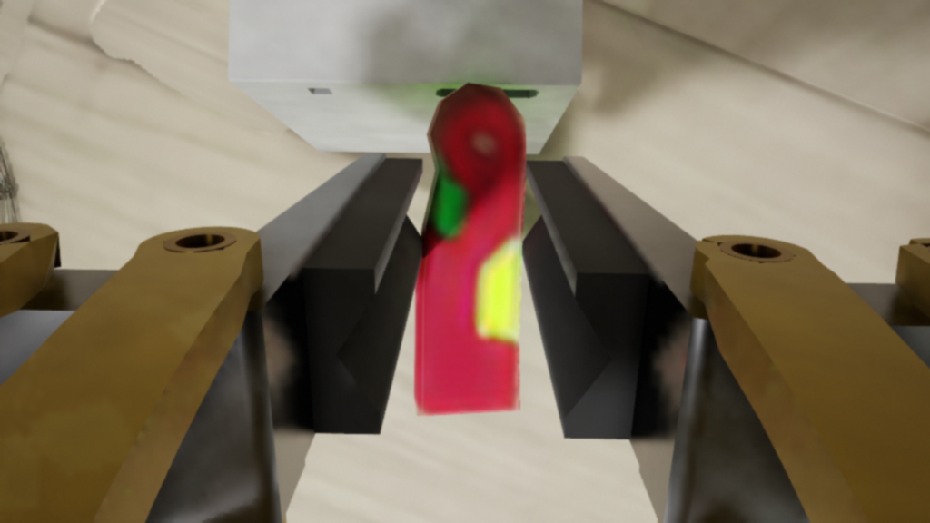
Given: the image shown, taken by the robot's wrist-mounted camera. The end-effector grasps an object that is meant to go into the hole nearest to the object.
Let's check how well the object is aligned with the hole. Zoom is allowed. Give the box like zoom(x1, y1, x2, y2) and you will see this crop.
zoom(220, 0, 710, 490)
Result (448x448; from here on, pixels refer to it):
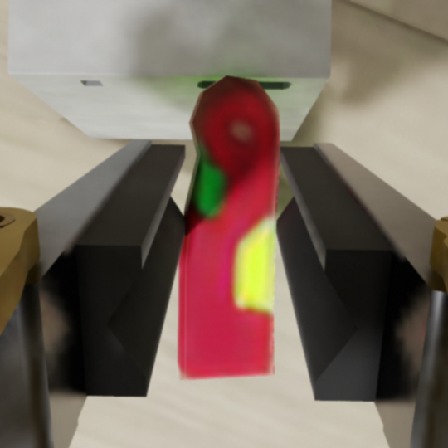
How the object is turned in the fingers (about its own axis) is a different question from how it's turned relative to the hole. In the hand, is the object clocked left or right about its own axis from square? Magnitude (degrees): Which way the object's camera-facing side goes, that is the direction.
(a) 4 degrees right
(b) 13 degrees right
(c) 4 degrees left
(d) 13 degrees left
b
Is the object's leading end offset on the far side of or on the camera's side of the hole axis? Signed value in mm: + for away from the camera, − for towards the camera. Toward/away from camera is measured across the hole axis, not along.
-10.0
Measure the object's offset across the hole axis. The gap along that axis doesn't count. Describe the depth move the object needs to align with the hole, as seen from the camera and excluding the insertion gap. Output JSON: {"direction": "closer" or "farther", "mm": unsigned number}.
{"direction": "farther", "mm": 10.0}
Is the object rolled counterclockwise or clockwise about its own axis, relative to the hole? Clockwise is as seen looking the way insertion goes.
clockwise
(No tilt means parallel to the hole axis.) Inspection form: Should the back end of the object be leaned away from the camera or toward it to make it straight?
The back end should be leaned 13° toward the camera.
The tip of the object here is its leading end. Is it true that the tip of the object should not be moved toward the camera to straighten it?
Yes
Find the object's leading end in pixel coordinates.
[237, 76]
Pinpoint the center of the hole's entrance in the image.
[244, 85]
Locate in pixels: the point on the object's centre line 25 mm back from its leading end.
[233, 188]
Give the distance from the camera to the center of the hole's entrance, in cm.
14.4 cm
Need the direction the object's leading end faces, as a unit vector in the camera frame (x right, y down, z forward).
[0.03, -0.98, -0.21]
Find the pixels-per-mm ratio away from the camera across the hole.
1.2
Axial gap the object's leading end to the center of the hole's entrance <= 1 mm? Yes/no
yes
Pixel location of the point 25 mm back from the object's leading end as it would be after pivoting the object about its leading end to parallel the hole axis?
[235, 189]
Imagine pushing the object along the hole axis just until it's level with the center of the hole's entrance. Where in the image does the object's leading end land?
[237, 72]
